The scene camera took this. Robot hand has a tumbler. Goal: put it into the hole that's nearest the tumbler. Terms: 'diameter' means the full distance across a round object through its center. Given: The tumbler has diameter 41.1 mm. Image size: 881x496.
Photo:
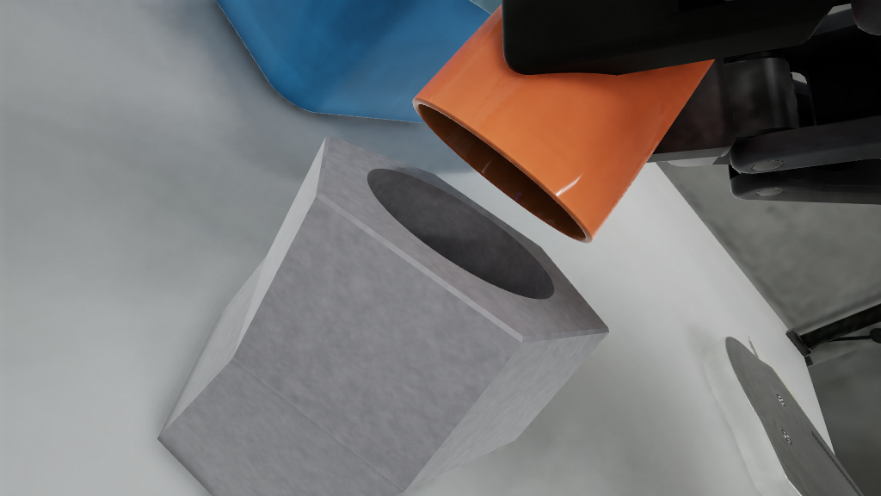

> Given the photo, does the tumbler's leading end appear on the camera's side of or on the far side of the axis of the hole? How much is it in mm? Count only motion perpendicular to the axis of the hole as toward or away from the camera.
Far side, 0.1 mm
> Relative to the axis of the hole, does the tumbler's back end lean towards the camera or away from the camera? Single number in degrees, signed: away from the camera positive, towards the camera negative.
13
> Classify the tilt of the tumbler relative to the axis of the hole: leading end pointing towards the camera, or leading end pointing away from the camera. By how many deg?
Towards, 13 degrees
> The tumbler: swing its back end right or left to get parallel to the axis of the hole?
Left
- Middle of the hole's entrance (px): (463, 228)
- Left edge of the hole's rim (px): (374, 169)
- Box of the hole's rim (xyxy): [367, 168, 554, 299]
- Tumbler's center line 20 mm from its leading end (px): (568, 87)
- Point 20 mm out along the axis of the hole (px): (523, 138)
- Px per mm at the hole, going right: 5.1
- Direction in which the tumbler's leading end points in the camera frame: [-0.62, 0.78, 0.09]
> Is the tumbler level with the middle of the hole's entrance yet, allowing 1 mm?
No
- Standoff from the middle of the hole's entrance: 12.1 mm
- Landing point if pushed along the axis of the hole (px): (463, 227)
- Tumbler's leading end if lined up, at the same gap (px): (498, 175)
